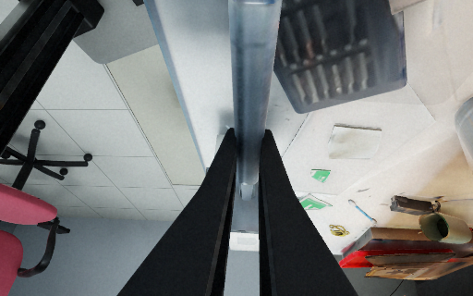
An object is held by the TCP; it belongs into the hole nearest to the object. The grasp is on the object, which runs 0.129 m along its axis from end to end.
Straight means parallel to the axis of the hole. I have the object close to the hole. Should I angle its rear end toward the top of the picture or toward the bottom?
Bottom
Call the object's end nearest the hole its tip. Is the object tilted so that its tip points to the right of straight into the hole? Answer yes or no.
no
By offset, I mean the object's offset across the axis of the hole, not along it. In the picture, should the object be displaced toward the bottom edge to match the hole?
No
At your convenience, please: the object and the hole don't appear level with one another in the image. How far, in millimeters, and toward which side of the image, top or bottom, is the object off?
Toward the bottom, 6 mm
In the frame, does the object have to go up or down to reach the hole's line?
It has to go up in the frame.
